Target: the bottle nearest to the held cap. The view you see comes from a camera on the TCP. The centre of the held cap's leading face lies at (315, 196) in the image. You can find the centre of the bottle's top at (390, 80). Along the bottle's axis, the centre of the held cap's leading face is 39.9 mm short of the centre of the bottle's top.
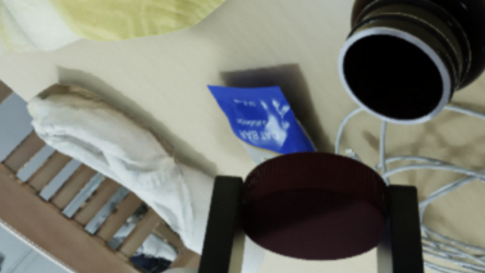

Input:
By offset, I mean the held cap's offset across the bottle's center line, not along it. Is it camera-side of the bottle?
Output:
No.

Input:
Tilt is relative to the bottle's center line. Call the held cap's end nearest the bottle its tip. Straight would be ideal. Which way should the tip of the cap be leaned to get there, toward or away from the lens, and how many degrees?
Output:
Toward the lens, 8.3°

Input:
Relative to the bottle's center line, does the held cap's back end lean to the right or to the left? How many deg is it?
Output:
right, 23.6°

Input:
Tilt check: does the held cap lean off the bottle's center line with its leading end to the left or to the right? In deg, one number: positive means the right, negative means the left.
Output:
-23.6

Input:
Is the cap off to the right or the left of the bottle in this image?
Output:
The left

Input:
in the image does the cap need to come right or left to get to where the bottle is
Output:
right

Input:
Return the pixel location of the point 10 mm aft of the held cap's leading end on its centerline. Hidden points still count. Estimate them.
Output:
(313, 227)

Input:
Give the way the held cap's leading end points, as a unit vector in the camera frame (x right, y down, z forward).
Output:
[0.08, -0.84, 0.53]

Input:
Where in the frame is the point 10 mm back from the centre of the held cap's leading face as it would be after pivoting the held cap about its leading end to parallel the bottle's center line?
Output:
(298, 223)

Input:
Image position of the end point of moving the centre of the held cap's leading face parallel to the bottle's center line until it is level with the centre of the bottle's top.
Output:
(373, 103)
